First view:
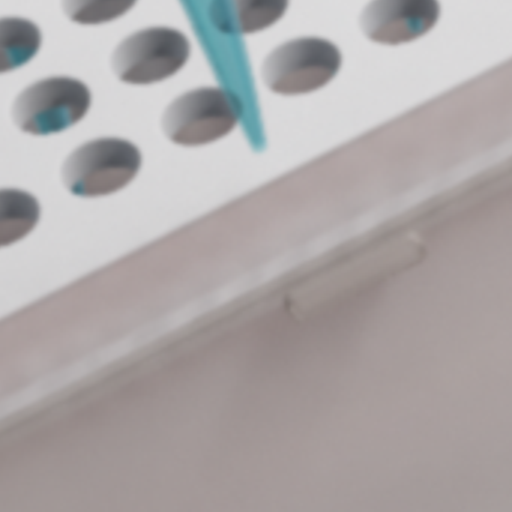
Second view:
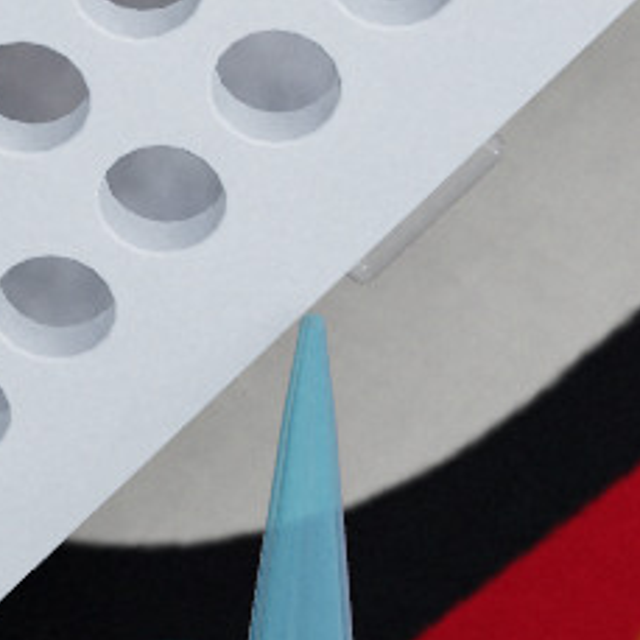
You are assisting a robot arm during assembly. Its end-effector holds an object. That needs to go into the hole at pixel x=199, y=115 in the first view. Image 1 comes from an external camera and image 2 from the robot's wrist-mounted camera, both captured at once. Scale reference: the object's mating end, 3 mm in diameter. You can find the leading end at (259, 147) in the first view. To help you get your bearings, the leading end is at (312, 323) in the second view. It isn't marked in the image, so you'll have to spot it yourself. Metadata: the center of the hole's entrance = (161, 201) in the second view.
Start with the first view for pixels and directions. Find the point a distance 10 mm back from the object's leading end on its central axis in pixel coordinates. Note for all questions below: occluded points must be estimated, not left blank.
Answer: (233, 74)
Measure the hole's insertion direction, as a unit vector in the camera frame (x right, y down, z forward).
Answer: [0.19, 0.77, 0.61]
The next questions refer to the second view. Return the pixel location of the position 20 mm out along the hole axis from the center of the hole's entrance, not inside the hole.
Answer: (135, 395)
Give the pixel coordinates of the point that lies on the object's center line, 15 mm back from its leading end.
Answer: (305, 494)
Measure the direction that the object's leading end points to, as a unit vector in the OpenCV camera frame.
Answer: [0.02, -0.55, 0.83]
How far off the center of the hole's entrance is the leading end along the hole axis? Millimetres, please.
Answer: 3 mm
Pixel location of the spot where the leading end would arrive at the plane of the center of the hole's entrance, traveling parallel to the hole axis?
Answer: (314, 291)
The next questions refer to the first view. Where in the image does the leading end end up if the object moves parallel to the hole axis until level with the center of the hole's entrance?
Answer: (267, 174)
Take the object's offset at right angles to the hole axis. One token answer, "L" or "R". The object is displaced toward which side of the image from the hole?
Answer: R
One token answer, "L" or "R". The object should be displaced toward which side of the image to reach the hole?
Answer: L
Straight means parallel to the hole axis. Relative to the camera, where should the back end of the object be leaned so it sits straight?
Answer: Away from the camera
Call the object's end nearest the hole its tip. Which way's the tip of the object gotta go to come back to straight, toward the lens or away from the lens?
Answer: Toward
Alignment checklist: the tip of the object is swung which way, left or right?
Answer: right
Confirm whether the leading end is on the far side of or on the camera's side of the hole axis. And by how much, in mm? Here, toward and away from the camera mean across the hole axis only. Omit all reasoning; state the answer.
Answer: 10 mm to the camera's side
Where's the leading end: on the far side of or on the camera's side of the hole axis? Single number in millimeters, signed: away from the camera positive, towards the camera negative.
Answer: -10
